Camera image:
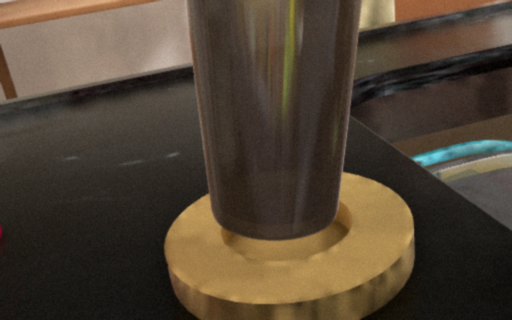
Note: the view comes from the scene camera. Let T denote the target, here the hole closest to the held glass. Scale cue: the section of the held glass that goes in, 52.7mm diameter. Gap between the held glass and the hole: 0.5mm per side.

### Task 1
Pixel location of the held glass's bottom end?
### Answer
(274, 210)
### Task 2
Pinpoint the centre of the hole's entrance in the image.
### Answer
(285, 222)
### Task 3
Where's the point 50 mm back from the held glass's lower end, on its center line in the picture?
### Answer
(273, 93)
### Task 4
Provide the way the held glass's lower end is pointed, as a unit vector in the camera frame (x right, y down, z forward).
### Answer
[0.02, 0.92, 0.39]
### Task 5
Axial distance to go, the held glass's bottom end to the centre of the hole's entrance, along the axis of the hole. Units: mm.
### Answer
4 mm
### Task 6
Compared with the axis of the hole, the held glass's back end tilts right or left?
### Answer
right
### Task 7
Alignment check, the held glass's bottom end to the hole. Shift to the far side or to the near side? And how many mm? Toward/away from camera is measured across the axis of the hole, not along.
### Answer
near side, 4 mm
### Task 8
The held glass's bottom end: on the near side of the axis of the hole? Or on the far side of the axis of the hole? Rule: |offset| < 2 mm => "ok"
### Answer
far side
